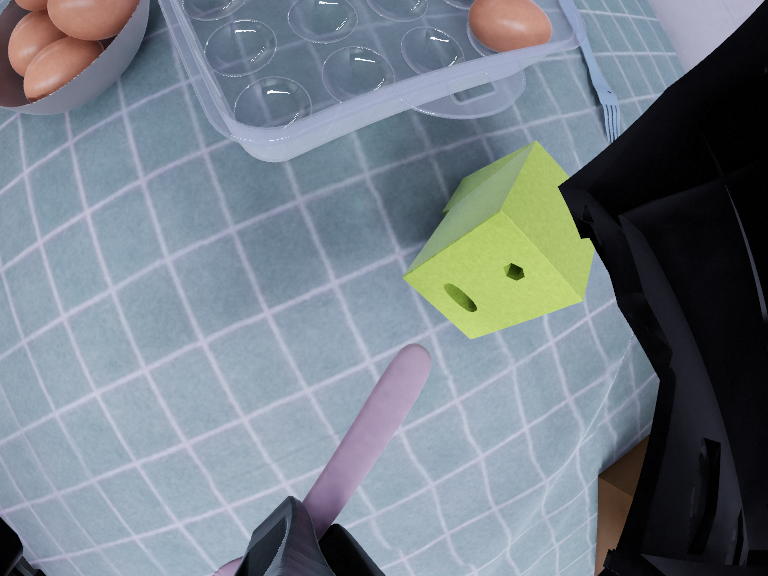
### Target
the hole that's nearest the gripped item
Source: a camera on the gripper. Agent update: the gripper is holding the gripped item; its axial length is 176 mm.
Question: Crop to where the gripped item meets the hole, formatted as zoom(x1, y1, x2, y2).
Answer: zoom(250, 200, 540, 490)
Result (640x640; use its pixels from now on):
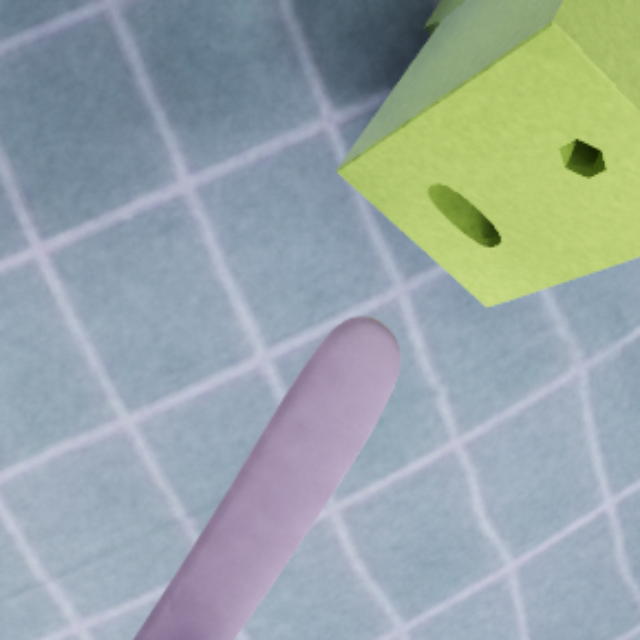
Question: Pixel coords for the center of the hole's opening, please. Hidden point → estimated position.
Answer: (464, 216)
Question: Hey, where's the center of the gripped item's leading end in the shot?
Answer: (382, 324)
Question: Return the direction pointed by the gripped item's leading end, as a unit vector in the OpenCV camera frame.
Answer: [0.52, -0.69, 0.50]
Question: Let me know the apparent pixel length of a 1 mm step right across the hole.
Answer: 5.1
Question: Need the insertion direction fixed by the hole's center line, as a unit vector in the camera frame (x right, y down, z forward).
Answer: [0.51, -0.69, 0.51]
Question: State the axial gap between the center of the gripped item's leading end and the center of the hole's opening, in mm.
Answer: 29.4 mm
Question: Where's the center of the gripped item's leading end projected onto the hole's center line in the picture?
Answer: (398, 333)
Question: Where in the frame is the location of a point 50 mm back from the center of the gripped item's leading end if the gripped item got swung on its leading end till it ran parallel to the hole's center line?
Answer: (232, 566)
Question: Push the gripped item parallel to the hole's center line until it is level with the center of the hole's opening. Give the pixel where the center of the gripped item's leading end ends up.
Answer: (450, 209)
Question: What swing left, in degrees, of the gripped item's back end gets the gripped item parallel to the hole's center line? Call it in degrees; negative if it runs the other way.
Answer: -1
